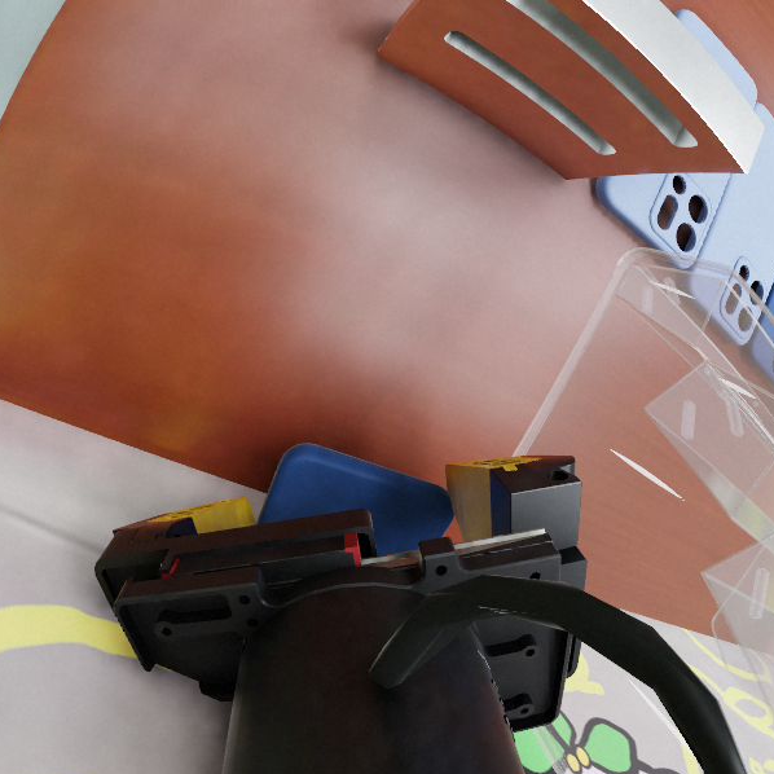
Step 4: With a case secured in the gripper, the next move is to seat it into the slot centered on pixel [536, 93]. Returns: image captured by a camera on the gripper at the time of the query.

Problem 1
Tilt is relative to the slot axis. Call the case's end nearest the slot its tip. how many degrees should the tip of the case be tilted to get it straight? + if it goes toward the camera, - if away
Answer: -10°
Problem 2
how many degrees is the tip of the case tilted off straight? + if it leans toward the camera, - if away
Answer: +10°
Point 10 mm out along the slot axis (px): (525, 113)
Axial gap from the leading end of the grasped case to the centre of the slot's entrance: 152 mm
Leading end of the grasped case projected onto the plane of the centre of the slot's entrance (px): (564, 123)
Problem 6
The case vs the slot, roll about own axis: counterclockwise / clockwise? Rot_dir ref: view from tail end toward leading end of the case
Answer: Counterclockwise
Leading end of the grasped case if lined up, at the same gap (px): (343, 459)
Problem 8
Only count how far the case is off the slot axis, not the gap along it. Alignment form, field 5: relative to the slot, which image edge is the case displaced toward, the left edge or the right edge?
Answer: Right edge
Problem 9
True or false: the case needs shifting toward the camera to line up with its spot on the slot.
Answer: True
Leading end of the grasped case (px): (381, 469)
